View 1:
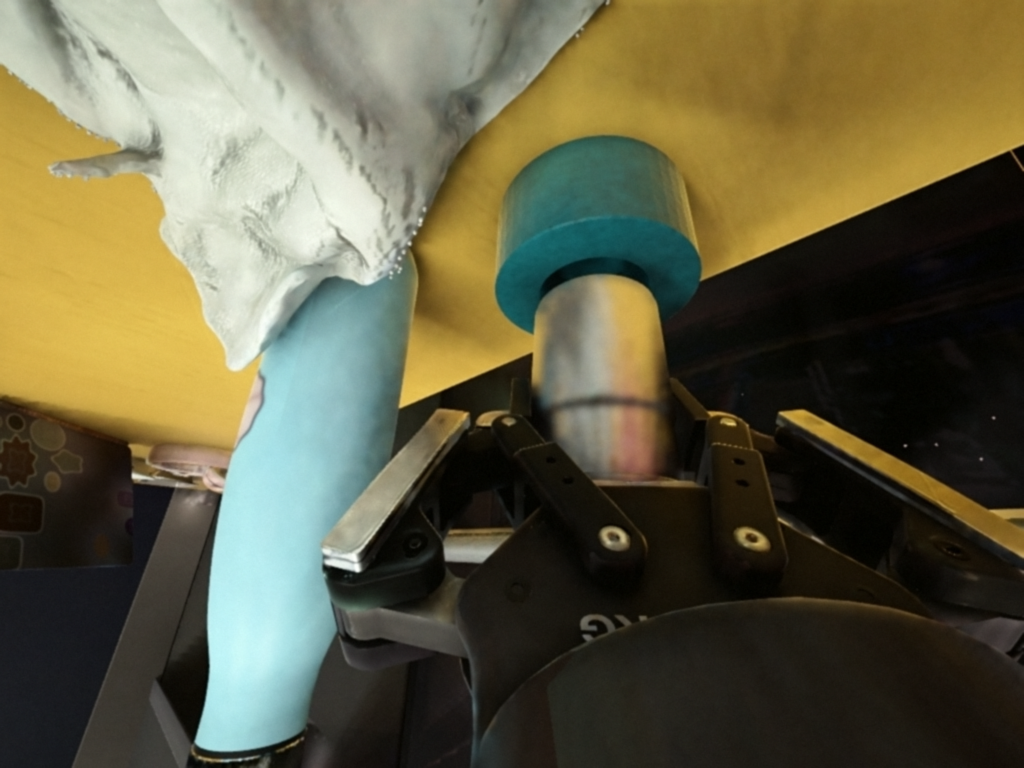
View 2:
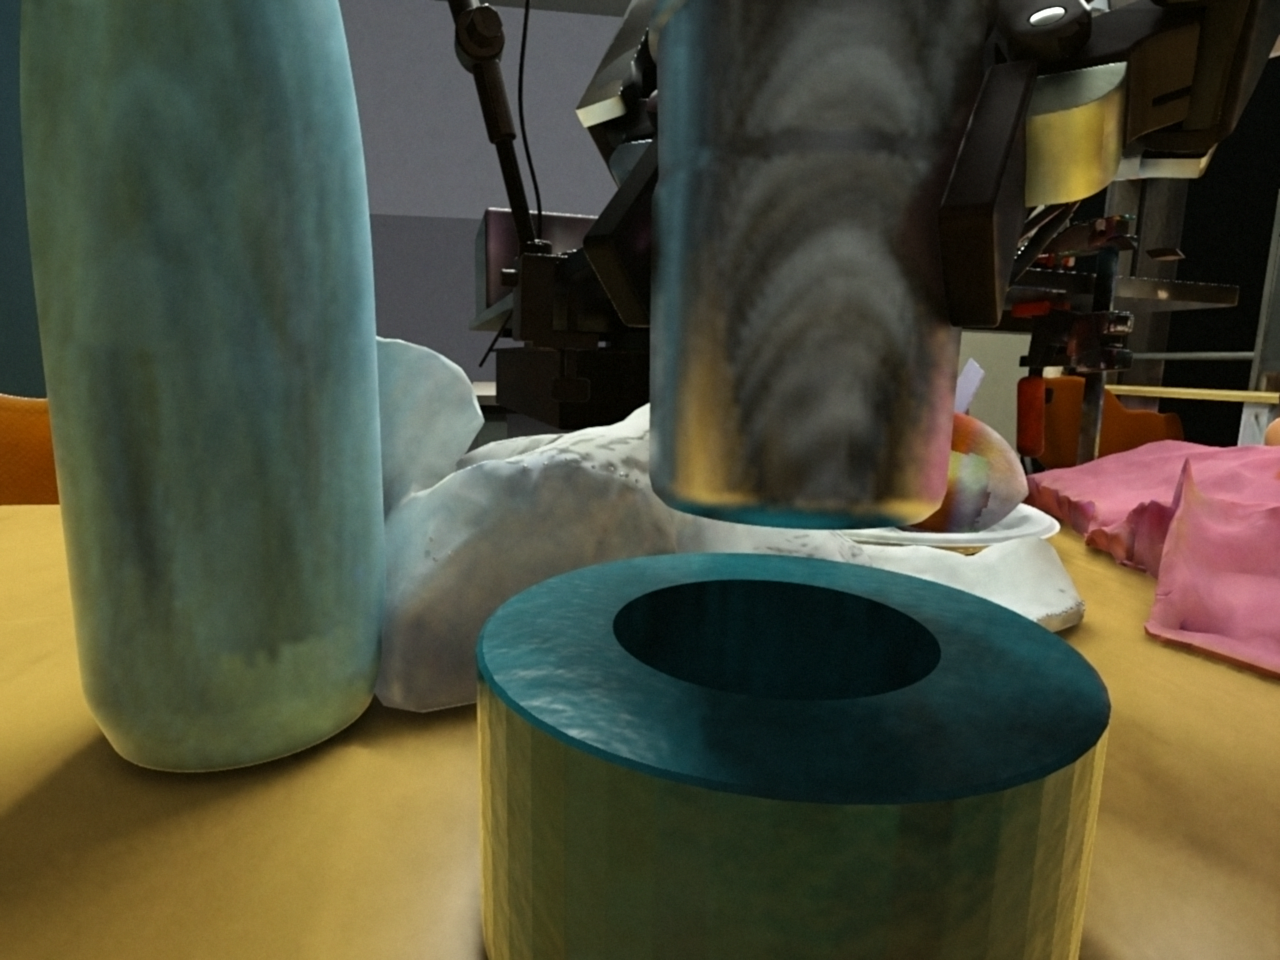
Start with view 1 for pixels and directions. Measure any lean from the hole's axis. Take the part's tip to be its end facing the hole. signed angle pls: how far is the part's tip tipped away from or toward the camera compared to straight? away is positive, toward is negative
+3°
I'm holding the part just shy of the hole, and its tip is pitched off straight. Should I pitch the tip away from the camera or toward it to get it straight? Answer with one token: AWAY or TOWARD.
TOWARD
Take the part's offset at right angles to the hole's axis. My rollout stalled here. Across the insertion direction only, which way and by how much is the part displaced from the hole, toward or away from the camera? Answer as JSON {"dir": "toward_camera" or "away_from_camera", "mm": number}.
{"dir": "toward_camera", "mm": 14.0}
